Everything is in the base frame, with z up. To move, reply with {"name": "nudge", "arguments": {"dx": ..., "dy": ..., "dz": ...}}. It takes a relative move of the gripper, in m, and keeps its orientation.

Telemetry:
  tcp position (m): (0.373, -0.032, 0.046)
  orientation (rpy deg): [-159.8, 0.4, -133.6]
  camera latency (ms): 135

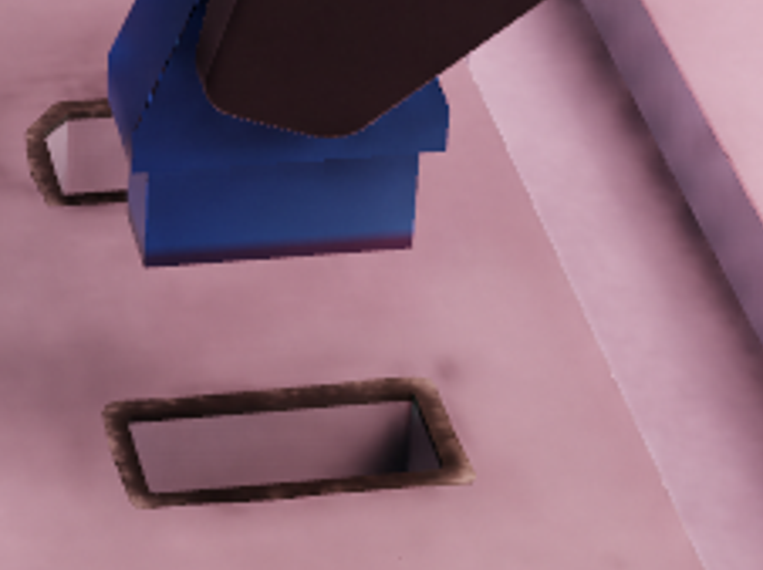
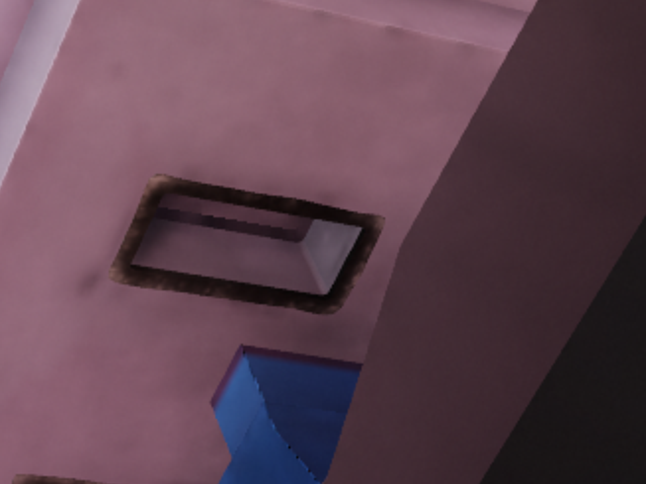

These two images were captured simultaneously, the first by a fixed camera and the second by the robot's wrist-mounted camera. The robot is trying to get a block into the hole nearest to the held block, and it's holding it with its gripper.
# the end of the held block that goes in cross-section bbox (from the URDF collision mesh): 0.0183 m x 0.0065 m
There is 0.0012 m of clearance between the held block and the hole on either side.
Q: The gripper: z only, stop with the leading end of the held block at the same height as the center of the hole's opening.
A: {"name": "nudge", "arguments": {"dx": 0.000, "dy": 0.000, "dz": -0.017}}

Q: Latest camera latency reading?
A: 135 ms
